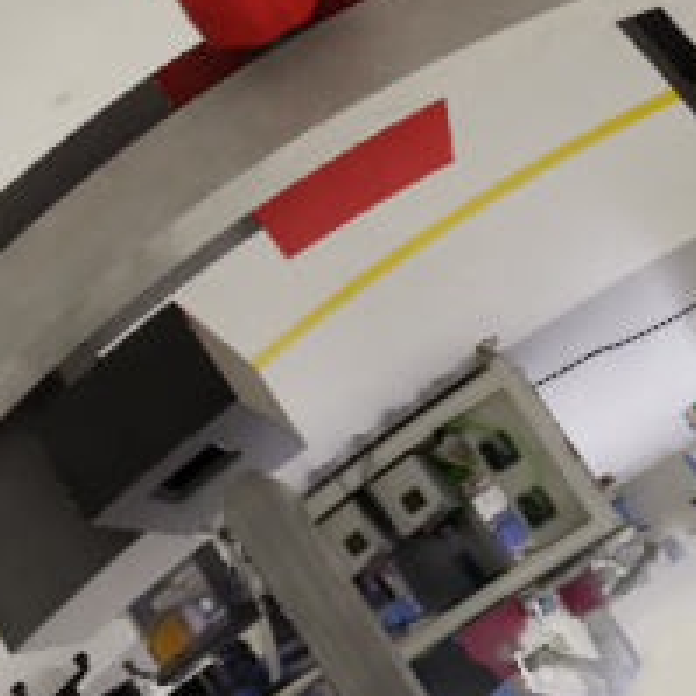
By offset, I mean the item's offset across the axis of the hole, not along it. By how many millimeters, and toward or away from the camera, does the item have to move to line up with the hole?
8.8 mm away from the camera.
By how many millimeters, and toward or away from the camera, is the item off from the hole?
8.8 mm toward the camera.
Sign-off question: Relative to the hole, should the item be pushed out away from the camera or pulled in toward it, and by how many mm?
Out away from the camera, 8.8 mm
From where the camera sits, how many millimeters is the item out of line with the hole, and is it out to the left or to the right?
5.5 mm, to the right
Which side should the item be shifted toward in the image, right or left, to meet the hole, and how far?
Left, 5.5 mm
